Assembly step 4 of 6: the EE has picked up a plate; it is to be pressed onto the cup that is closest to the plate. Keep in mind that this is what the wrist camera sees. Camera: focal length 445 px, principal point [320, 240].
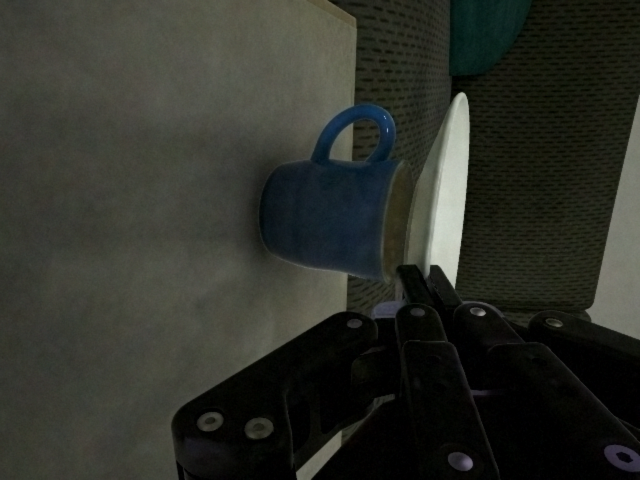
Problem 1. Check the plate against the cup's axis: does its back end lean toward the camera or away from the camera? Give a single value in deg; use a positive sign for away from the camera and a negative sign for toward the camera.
0
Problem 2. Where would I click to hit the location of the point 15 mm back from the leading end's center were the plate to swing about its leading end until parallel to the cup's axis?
[448, 242]
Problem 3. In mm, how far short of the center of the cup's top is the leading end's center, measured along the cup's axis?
9.0 mm
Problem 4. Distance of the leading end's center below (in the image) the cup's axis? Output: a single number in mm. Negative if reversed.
7.0
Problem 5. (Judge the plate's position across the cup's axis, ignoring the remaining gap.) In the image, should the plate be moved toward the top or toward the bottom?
Top
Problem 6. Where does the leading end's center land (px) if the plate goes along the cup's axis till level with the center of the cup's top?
[400, 236]
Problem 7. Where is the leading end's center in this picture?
[418, 238]
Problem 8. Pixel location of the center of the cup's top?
[400, 222]
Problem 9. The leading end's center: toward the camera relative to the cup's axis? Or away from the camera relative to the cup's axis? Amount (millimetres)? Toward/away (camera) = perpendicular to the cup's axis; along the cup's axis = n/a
Unclear from this view: probably between 2.0 mm toward and 9.0 mm away. I'd look again from closer, or from another side.
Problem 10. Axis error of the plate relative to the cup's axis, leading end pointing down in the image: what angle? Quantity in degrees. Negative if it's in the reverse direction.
0
